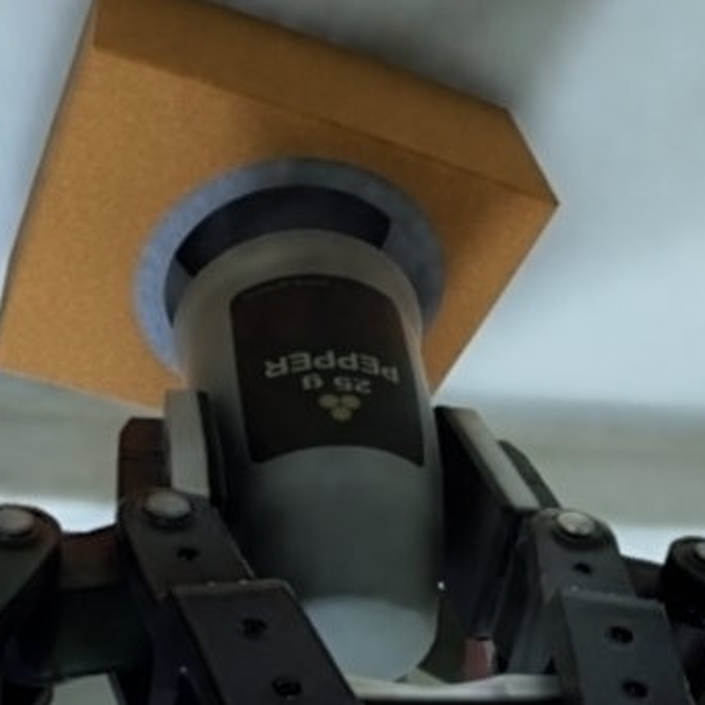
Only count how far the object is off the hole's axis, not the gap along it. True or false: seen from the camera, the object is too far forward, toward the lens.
False
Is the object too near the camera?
No
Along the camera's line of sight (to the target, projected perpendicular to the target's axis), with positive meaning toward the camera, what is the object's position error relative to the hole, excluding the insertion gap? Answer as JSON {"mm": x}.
{"mm": -7.1}
